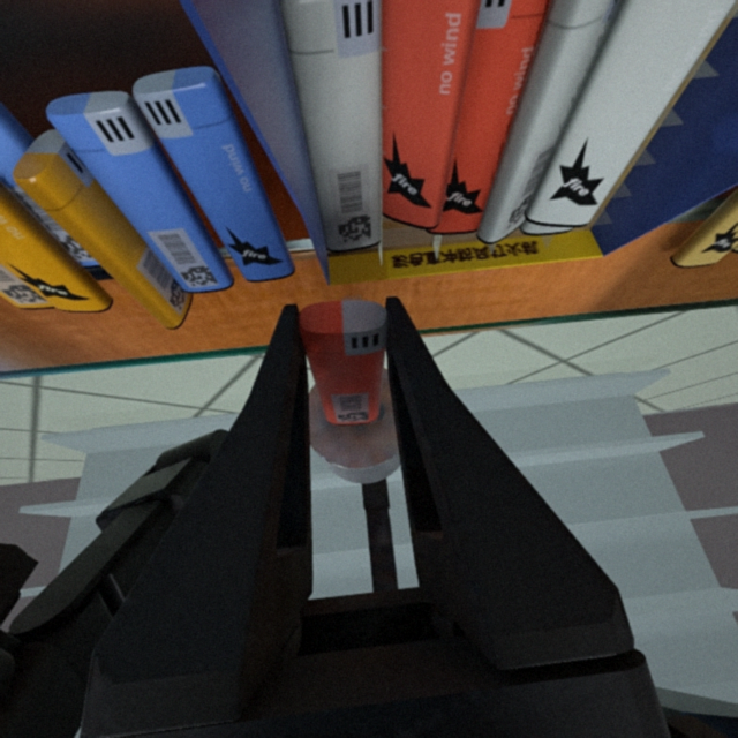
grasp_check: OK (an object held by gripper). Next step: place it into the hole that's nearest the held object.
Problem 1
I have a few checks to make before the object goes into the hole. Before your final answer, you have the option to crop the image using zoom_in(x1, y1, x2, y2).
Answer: zoom_in(270, 320, 420, 470)
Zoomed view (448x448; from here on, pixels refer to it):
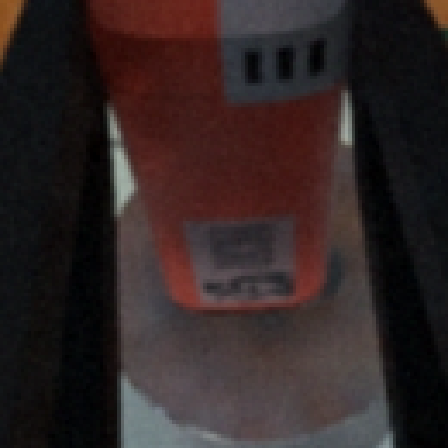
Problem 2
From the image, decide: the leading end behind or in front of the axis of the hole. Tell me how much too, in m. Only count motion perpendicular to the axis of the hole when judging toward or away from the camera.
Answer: 0.002 m in front
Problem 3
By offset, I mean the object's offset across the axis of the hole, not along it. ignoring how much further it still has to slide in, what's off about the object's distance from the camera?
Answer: it's too close
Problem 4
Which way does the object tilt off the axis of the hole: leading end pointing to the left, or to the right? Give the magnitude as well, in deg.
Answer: 3 degrees left
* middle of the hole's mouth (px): x=264, y=273
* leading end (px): x=246, y=278
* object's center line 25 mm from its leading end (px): x=240, y=219
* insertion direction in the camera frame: [0.05, 0.43, 0.90]
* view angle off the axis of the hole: 19 degrees
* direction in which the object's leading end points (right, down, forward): [-0.01, 0.44, 0.90]
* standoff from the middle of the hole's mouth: 0.006 m
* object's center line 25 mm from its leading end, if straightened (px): x=230, y=220
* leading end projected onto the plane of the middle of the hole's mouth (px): x=249, y=289
